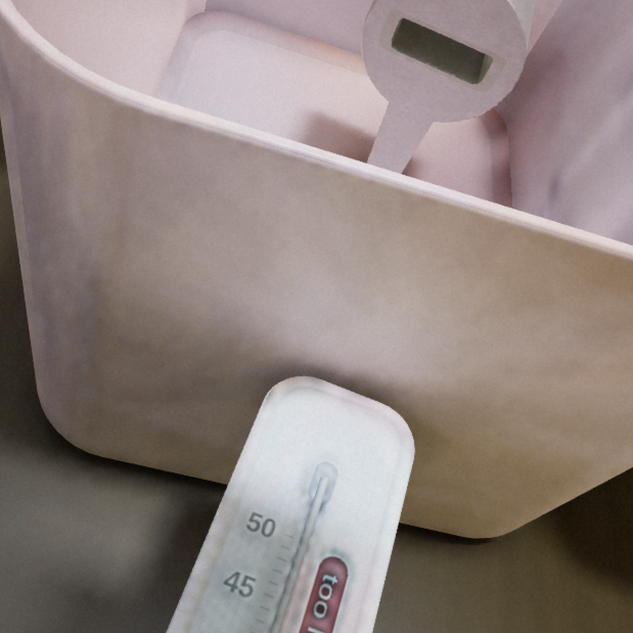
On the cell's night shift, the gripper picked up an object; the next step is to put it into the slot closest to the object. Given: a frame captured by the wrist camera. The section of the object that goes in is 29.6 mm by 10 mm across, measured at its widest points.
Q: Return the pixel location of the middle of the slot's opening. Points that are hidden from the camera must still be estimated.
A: x=440, y=52
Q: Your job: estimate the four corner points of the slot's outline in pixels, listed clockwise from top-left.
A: x=401, y=16, x=495, y=58, x=478, y=87, x=388, y=47
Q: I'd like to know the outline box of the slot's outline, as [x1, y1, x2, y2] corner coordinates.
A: [388, 16, 495, 87]
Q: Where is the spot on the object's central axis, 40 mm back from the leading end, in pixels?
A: x=280, y=602
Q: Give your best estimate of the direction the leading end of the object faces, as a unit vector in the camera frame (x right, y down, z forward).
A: [0.29, -0.73, 0.62]
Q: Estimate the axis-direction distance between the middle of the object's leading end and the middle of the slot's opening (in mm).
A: 125 mm
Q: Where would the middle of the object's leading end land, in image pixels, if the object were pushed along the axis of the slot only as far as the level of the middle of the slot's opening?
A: x=450, y=62
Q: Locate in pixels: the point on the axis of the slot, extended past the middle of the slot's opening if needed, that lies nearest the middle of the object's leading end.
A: x=329, y=389
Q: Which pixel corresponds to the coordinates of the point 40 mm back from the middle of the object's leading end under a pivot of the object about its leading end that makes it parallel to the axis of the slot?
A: x=283, y=605
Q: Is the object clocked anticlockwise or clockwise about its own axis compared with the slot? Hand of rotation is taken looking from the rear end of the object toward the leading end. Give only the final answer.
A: anticlockwise
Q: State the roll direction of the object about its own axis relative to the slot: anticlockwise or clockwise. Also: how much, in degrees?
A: anticlockwise, 3°
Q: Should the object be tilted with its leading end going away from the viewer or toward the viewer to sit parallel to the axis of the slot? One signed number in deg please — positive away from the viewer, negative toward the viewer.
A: -1
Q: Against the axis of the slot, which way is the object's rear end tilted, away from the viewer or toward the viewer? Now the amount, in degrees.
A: toward, 1°
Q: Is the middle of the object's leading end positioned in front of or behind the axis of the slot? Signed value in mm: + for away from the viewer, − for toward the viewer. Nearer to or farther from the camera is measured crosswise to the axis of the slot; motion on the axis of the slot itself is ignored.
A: 2
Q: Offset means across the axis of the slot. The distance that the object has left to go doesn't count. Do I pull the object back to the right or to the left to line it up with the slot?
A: left
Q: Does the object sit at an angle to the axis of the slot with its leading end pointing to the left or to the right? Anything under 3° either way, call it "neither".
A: neither
